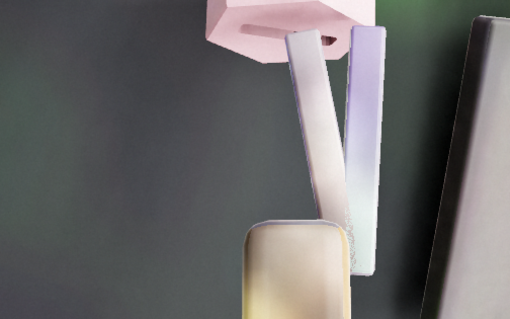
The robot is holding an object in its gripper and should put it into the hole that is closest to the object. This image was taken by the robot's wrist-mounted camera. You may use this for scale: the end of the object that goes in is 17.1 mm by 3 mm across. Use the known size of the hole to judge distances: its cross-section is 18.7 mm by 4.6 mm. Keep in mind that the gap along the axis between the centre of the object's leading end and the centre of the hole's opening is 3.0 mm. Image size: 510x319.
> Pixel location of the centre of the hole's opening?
(287, 35)
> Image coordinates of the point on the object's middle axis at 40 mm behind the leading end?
(337, 261)
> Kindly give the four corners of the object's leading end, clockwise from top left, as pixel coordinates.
(285, 25), (386, 22), (384, 29), (285, 32)
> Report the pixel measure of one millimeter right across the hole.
5.4
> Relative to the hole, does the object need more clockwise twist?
Yes.
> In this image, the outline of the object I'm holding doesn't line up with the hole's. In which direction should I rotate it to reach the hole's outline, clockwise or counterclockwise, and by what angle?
Clockwise, 21°.
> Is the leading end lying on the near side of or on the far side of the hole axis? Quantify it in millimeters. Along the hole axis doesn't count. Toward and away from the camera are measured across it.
Near side, 11 mm
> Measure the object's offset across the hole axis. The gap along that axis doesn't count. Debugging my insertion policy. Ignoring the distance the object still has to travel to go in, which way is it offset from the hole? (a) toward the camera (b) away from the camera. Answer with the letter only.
a
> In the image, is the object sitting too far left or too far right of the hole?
Right
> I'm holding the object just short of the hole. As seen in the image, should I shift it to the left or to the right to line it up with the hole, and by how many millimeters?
To the left, 8 mm
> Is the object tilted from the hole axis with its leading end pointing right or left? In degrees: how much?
Left, 1 degree
